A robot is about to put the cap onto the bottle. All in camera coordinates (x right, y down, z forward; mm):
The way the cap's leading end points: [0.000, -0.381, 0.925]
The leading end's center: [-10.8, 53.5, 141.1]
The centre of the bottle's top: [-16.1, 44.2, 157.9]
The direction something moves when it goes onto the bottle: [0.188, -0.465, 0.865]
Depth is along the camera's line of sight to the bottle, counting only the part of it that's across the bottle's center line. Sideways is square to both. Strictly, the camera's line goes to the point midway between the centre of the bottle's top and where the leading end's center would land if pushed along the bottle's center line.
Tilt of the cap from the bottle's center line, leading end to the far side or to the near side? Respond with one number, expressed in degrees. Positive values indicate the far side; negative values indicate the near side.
8.8
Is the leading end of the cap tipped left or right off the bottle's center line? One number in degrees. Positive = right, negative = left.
-8.7
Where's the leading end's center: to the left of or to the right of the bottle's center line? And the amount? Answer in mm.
9 mm right
